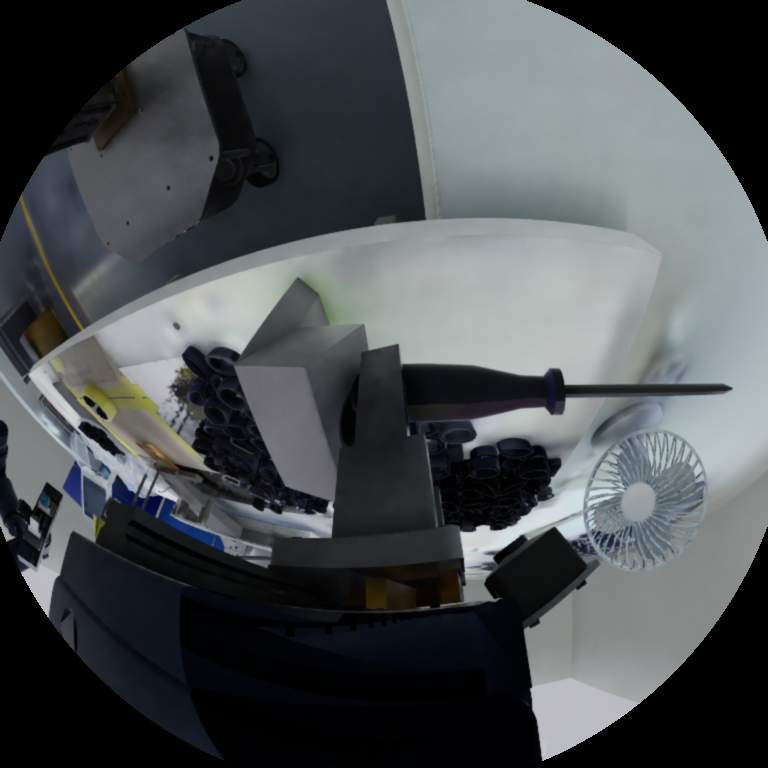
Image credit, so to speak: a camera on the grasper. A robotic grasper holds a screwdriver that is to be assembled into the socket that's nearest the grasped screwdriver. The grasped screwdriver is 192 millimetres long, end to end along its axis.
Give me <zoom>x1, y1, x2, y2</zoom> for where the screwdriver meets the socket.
<zoom>270, 270, 600, 600</zoom>
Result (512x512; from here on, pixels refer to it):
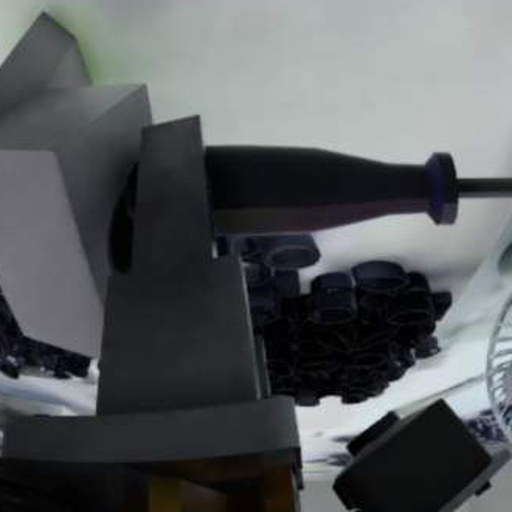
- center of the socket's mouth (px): (136, 230)
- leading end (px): (141, 191)
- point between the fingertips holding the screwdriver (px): (187, 173)
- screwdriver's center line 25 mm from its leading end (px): (218, 191)
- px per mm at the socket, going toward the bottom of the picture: 3.2
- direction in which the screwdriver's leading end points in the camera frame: [-0.92, 0.01, 0.40]
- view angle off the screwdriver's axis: 62 degrees
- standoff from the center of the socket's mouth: 1 mm
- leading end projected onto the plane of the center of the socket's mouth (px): (137, 190)
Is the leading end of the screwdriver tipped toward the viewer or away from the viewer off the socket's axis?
away
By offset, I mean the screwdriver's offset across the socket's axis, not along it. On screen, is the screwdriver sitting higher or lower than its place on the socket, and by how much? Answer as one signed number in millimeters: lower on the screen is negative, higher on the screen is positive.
+12 mm
